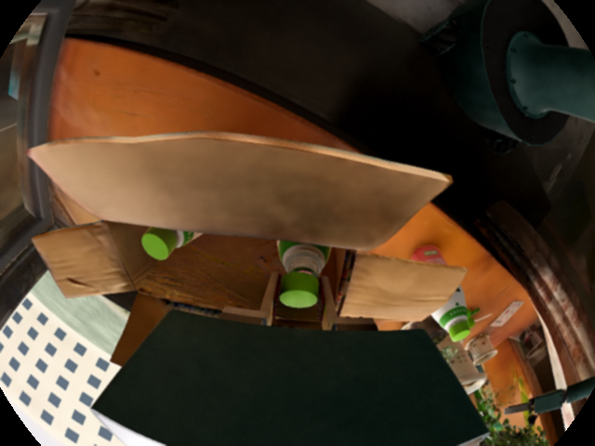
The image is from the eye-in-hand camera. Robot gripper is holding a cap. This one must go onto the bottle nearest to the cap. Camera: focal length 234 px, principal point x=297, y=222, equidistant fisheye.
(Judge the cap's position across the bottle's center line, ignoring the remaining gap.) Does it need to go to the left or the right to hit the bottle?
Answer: right
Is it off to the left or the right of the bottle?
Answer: left
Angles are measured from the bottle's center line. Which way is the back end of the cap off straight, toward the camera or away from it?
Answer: Away from the camera, by 11°.
